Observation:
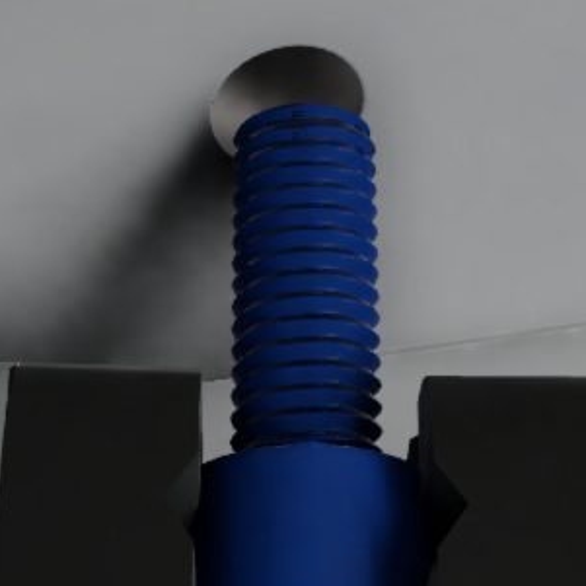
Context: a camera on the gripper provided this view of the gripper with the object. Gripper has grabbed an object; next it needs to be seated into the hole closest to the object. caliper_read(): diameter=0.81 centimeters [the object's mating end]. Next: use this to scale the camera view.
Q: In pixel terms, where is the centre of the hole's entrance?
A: (287, 110)
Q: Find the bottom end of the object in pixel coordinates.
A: (304, 136)
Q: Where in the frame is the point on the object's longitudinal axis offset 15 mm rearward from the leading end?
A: (306, 383)
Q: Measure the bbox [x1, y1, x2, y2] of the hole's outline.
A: [212, 48, 361, 169]
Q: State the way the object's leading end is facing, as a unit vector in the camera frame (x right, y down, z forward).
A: [0.00, -0.89, 0.45]
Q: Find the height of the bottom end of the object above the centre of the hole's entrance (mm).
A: 2.9
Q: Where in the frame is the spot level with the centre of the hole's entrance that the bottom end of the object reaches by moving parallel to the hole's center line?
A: (294, 105)
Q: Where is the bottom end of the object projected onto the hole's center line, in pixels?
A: (298, 140)
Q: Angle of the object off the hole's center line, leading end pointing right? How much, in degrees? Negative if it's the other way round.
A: +16
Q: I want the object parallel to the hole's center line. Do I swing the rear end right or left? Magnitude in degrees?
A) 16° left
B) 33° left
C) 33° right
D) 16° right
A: D
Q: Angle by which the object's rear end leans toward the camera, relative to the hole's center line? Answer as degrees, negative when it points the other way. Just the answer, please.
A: -21
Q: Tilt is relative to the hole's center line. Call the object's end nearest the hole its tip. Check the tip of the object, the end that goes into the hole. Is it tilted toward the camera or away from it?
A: Toward the camera
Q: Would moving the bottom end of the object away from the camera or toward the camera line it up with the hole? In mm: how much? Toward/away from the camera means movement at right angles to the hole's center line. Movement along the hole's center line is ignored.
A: 0.2 mm away
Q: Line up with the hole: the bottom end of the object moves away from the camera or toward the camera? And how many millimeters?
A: 0.2 mm away
